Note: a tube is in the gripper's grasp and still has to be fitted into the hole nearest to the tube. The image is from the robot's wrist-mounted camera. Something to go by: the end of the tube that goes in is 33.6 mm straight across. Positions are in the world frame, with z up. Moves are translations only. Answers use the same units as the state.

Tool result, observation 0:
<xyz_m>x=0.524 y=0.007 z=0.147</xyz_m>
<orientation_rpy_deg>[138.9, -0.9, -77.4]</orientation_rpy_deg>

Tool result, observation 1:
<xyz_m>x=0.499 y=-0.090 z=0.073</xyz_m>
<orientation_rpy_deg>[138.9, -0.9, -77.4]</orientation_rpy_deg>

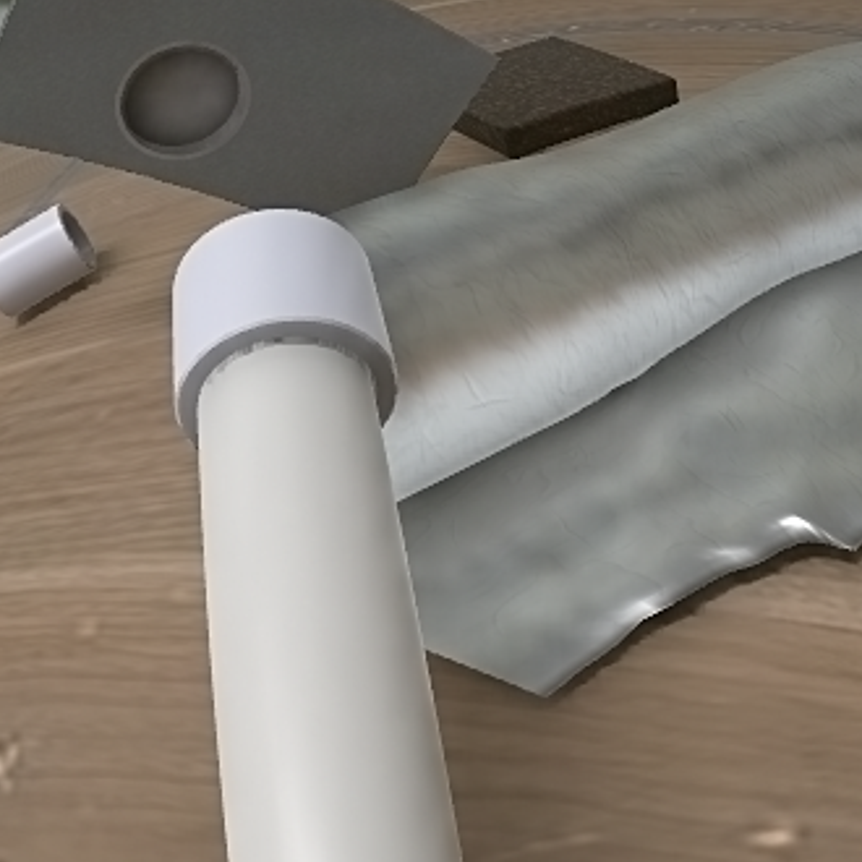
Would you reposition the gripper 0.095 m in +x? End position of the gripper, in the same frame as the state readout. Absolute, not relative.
x=0.594 y=-0.090 z=0.073
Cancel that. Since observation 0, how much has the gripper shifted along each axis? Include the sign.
x=-0.025 y=-0.097 z=-0.074
